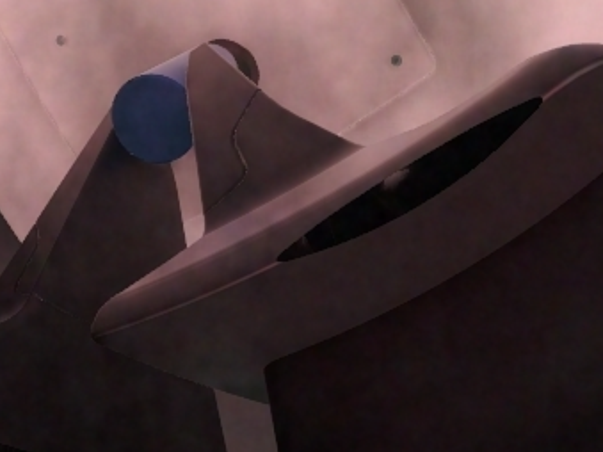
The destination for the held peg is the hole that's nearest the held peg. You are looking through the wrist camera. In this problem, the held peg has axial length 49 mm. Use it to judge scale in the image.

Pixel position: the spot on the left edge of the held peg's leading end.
[181, 72]
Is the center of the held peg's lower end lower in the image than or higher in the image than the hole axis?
higher
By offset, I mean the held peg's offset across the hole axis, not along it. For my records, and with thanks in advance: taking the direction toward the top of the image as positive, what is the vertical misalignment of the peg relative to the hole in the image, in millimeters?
+2.2 mm
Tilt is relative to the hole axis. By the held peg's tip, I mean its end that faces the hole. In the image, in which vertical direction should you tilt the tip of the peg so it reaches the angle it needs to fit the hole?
Down
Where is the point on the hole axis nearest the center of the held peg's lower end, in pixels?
[217, 80]
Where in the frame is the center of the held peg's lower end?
[209, 72]
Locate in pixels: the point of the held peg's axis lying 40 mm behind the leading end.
[167, 107]
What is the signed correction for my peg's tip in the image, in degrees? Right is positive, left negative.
-3°
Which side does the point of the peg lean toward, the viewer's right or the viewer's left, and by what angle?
The viewer's right, 3°
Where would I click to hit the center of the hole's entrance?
[222, 76]
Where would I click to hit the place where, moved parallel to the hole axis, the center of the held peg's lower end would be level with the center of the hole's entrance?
[214, 69]
